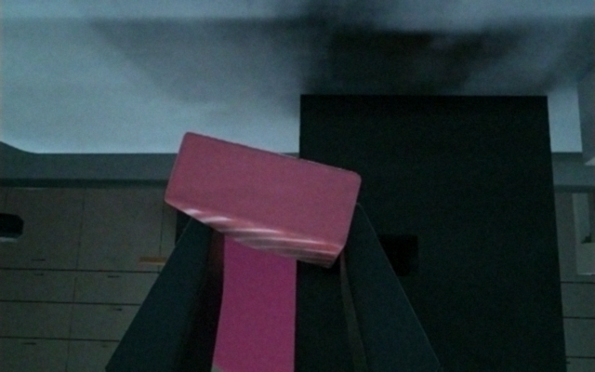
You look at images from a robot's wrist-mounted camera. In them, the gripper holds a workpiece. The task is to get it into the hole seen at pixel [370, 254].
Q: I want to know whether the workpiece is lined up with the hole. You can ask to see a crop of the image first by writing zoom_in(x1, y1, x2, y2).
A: zoom_in(120, 12, 480, 372)
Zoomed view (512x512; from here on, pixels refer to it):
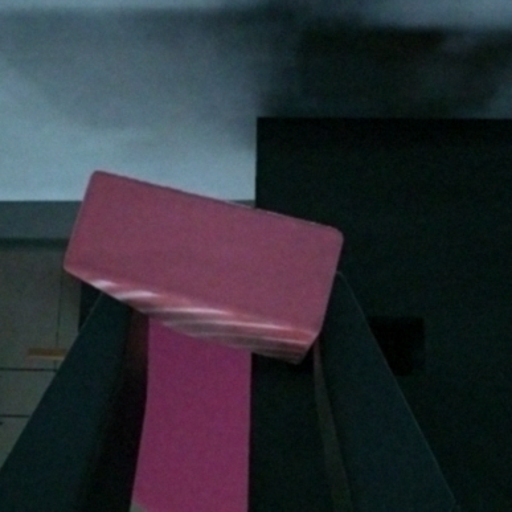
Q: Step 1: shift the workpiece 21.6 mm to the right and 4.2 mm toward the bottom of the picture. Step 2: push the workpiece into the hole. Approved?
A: No. Turn the workpiece 13° anticlockwise, as seen from its tail end. Then make that move, and push it straight in.
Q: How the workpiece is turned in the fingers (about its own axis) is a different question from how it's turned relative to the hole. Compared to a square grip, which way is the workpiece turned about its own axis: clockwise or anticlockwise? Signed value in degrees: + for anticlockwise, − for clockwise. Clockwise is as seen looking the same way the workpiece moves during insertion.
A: -16
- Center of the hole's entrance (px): (356, 345)
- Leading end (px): (243, 322)
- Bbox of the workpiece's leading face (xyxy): [174, 281, 313, 365]
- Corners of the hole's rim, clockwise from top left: (288, 314), (424, 316), (425, 376), (287, 373)
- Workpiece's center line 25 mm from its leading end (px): (235, 308)
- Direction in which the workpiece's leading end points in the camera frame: [0.04, 0.19, 0.98]
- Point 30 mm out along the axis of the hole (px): (374, 333)
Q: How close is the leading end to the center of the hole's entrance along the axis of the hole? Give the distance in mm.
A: Unclear when looking along the axis: roughly 0 to 14 mm. A look from the side would help.
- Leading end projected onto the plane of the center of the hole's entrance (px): (244, 323)
